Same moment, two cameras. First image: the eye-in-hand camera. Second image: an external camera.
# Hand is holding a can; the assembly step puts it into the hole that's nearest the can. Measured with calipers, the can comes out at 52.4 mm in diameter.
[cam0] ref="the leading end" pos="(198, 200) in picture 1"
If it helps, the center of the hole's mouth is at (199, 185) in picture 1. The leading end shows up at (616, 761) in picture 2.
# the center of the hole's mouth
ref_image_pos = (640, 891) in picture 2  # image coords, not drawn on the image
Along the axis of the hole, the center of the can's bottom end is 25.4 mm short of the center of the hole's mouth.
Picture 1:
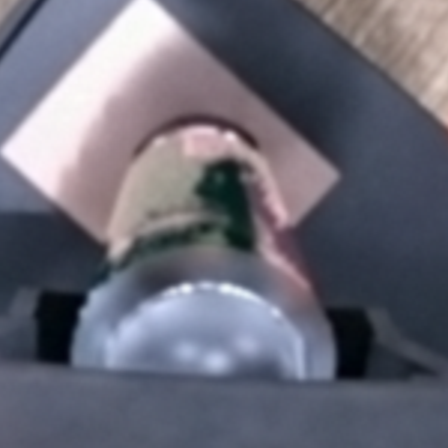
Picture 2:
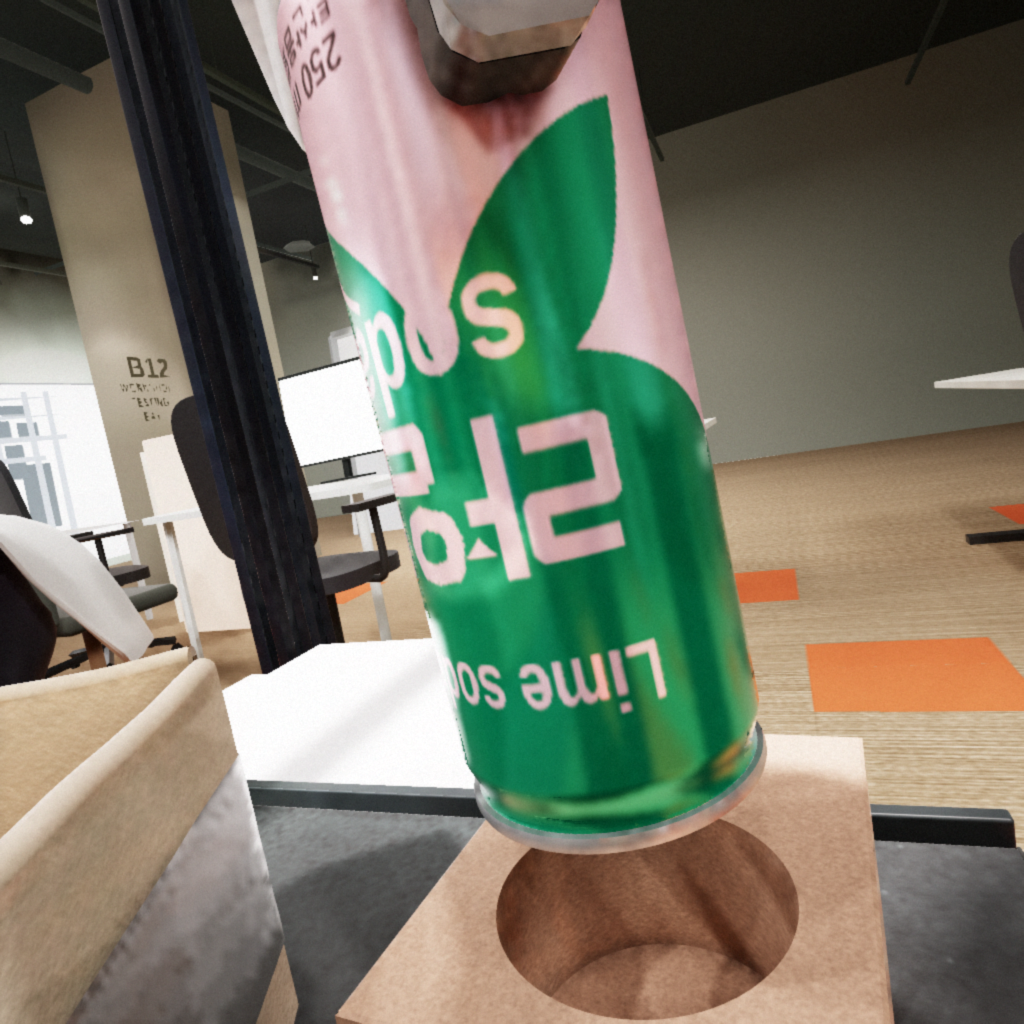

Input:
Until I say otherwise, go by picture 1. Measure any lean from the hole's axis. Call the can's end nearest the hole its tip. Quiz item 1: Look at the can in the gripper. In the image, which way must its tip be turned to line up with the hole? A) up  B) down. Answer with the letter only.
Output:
B
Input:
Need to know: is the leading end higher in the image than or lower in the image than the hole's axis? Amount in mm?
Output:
0.3 mm lower
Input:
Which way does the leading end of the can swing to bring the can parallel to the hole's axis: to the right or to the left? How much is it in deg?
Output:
1 degree left
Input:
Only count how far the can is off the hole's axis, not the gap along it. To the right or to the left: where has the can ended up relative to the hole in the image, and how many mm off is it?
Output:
To the left, 0.6 mm
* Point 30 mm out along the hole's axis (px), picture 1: (200, 202)
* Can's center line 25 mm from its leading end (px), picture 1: (199, 221)
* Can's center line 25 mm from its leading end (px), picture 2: (586, 630)
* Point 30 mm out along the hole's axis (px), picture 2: (615, 738)
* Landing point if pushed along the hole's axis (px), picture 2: (637, 890)
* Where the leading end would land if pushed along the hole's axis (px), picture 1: (197, 186)
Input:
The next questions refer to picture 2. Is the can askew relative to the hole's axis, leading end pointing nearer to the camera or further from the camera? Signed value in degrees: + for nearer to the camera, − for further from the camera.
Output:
-1
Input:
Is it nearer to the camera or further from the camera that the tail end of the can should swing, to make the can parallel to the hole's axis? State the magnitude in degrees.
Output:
1 degree further
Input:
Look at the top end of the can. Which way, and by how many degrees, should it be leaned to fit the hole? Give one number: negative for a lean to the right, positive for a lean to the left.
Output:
-3°
